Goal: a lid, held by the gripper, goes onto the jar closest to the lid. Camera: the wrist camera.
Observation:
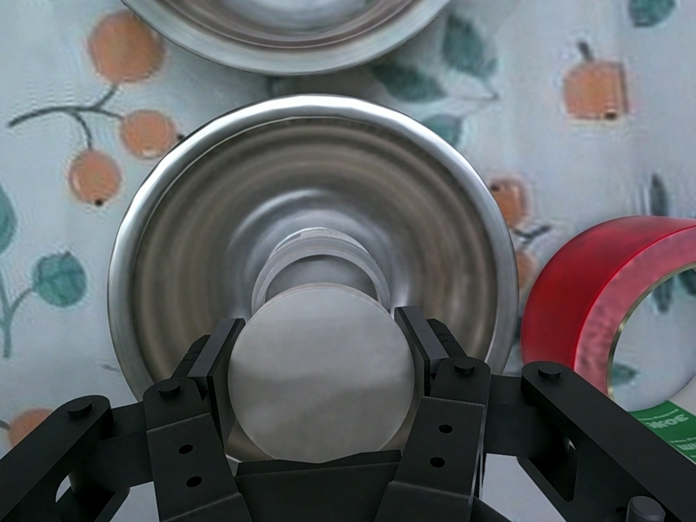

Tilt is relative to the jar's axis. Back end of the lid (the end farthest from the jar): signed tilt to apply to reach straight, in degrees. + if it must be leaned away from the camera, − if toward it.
5.3°
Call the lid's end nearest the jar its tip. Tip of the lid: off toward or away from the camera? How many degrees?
Away, 5.3°
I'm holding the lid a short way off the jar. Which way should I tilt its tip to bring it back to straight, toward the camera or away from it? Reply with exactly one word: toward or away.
toward
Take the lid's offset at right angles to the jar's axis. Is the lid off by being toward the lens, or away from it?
Away from the lens, 12.3 mm.
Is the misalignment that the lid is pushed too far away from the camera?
Yes
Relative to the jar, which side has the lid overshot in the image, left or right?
Left
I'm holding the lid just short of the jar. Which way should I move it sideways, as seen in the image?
Right.
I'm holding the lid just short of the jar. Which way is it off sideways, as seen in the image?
Left.
